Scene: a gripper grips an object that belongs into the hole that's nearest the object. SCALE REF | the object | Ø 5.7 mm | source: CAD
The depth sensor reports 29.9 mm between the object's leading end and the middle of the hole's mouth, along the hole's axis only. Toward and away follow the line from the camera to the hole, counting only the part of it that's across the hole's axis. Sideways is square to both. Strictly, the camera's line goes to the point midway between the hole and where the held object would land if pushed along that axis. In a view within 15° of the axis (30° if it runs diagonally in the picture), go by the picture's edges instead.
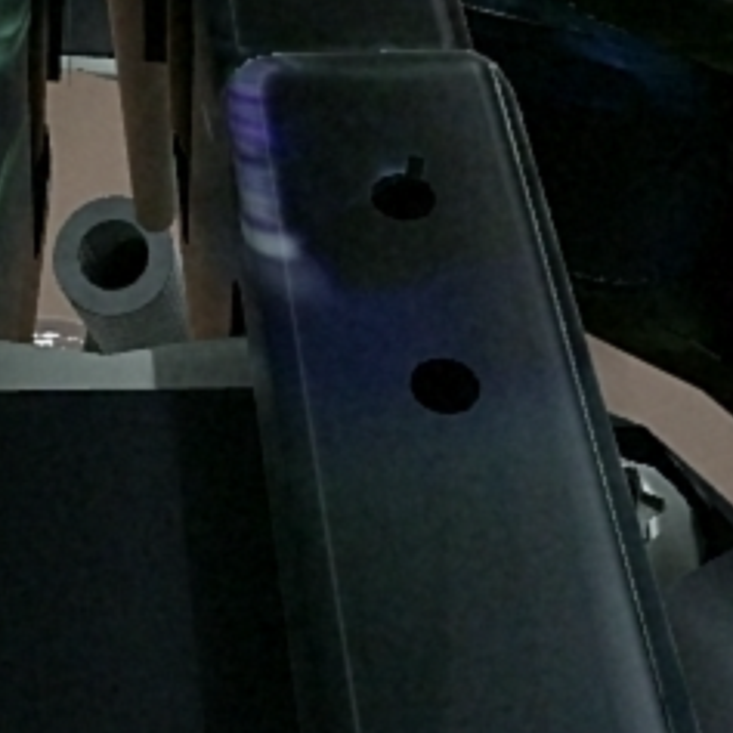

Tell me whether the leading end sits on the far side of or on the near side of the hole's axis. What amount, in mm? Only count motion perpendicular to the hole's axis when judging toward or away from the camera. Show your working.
Leading end at (155, 212), hole at (113, 254)
Gap along the axis ≈ 29.9 mm
Pushed straight in, it lands at (177, 263)
Its miss has a component of 36.7 px to the near side
Scale that way ≈ 6.43 px/mm
Offset = 36.7 / 6.43 = 5.7 mm
Final answer: 5.7 mm to the near side

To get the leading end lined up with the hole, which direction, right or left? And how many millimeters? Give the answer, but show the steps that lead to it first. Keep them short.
Leading end at (155, 212), hole at (113, 254)
Gap along the axis ≈ 29.9 mm
Pushed straight in, it lands at (177, 263)
Its miss has a component of 54.0 px right
Scale that way ≈ 6.63 px/mm
Offset = 54.0 / 6.63 = 8.1 mm
Final answer: 8.1 mm left

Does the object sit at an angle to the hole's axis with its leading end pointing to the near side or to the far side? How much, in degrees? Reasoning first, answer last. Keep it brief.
If it were straight, the object would be seen about 16° from end-on
It's seen about 9° from end-on
Its back end leans 16 - 9 = 7° to the near side, so its leading end points to the far side
Final answer: 7° to the far side

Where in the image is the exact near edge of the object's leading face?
(164, 231)

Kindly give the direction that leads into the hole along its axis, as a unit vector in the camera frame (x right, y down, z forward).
[0.08, 0.41, 0.91]

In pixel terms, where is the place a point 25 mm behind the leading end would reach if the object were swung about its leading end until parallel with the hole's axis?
(133, 162)

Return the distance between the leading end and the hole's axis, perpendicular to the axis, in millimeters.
9.9
